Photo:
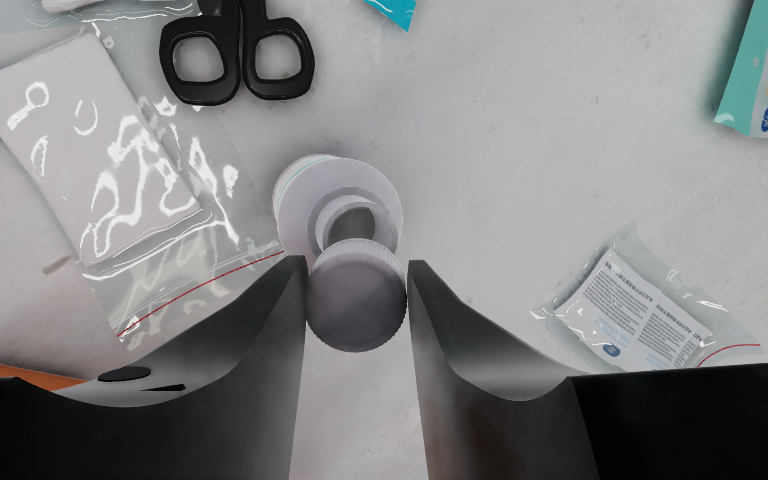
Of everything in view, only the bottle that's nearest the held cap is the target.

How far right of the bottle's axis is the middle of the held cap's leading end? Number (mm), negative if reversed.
-1.8
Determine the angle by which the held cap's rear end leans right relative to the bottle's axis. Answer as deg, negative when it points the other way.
-12
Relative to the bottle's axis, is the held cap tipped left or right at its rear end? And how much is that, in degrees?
left, 12 deg
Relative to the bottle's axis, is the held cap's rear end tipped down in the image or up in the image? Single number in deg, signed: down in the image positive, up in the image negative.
-1
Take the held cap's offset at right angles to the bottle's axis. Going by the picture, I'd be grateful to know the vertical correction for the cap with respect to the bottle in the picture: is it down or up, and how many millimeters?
Up, 12.9 mm
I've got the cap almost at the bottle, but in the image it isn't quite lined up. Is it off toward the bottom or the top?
bottom
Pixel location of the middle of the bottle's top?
(360, 239)
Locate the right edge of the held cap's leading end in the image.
(405, 284)
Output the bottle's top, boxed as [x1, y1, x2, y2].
[322, 201, 398, 277]
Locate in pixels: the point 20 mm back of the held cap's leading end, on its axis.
(354, 304)
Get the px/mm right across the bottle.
3.3
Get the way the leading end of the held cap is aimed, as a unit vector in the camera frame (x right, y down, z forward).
[-0.01, -0.17, 0.99]
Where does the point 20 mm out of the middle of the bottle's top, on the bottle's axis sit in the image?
(375, 253)
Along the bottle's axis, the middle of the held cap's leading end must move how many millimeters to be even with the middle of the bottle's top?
Unclear when looking along the axis: probably 0 to 14 mm. A side view would settle it.
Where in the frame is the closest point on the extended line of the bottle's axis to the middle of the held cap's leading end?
(362, 241)
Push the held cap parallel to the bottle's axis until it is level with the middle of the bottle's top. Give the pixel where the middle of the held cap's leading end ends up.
(355, 282)
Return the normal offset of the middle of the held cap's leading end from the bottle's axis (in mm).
13.0 mm
